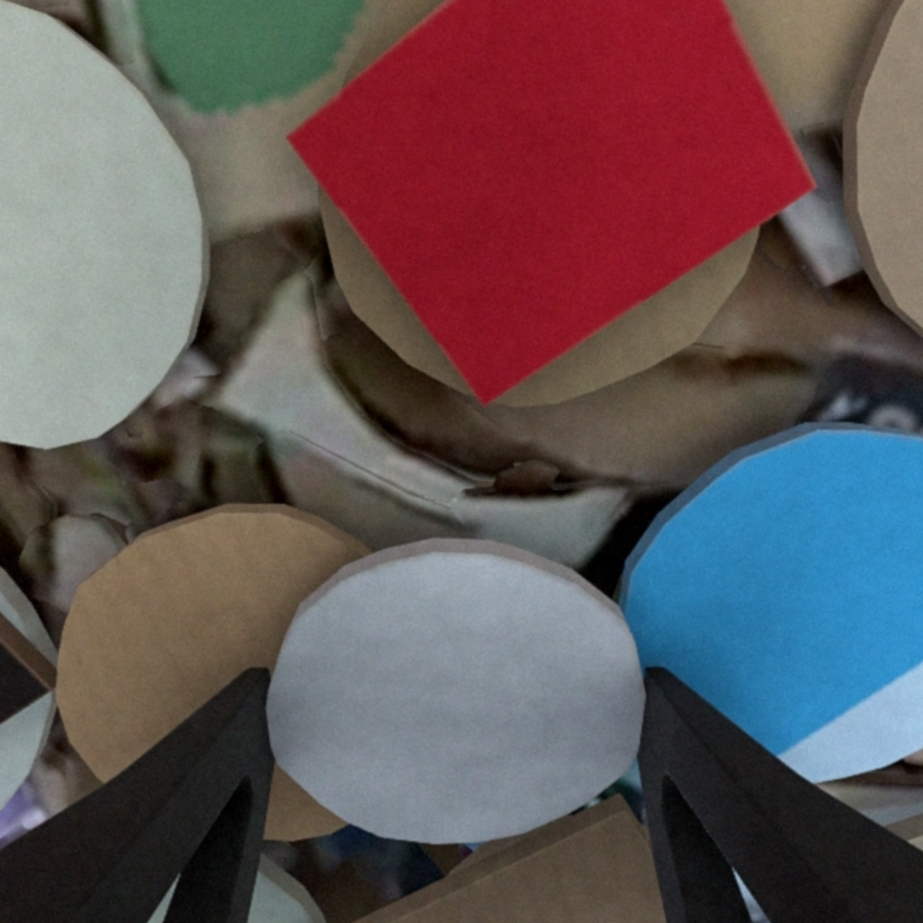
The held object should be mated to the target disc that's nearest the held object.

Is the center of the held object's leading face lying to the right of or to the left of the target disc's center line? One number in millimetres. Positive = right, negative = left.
31
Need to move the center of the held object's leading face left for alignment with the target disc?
yes
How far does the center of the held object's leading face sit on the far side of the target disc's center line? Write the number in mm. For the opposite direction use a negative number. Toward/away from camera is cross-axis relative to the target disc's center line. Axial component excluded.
-7
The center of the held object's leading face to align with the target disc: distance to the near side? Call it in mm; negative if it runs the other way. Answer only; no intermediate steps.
-7
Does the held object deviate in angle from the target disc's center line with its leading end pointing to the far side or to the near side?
near side
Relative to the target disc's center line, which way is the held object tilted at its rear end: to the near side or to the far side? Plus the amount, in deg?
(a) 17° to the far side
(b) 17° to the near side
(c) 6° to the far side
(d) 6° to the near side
c
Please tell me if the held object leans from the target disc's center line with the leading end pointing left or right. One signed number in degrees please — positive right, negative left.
-2
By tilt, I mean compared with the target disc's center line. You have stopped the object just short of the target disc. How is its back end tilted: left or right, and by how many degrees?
Right, 2°
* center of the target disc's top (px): (246, 691)
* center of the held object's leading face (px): (456, 699)
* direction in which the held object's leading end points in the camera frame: [-0.02, -0.43, 0.90]
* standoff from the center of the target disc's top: 3 mm
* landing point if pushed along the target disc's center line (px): (456, 686)
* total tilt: 7°
